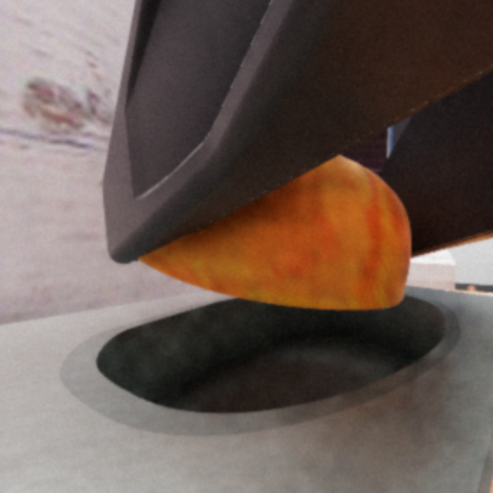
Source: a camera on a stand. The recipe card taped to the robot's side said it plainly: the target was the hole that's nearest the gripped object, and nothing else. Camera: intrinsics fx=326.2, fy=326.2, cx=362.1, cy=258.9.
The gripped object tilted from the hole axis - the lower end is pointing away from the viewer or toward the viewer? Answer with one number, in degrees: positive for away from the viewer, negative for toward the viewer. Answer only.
3
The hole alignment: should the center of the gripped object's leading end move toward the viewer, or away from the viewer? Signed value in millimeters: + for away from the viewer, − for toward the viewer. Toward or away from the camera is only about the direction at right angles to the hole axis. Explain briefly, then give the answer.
Lower end at (292,269), hole at (311,317)
Gap along the axis ≈ 8.7 mm
Pushed straight in, it lands at (292,308)
Its miss has a component of 9.6 px away from the viewer
Scale that way ≈ 1.25 px/mm
Offset = 9.6 / 1.25 = 7.7 mm
Answer: -7.7
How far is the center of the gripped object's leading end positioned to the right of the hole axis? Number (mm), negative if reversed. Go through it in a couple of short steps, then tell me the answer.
Lower end at (292,269), hole at (311,317)
Gap along the axis ≈ 8.7 mm
Pushed straight in, it lands at (292,308)
Its miss has a component of 19.6 px to the left
Scale that way ≈ 4.84 px/mm
Offset = 19.6 / 4.84 = 4.0 mm
Answer: -4.0
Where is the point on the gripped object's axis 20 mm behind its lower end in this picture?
(318,179)
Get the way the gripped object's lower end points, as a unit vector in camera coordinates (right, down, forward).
[-0.30, 0.95, 0.09]
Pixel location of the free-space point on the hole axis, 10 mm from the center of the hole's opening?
(312,268)
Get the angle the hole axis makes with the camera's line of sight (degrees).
74 degrees
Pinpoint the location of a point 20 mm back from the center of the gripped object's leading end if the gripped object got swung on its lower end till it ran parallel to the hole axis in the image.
(294,175)
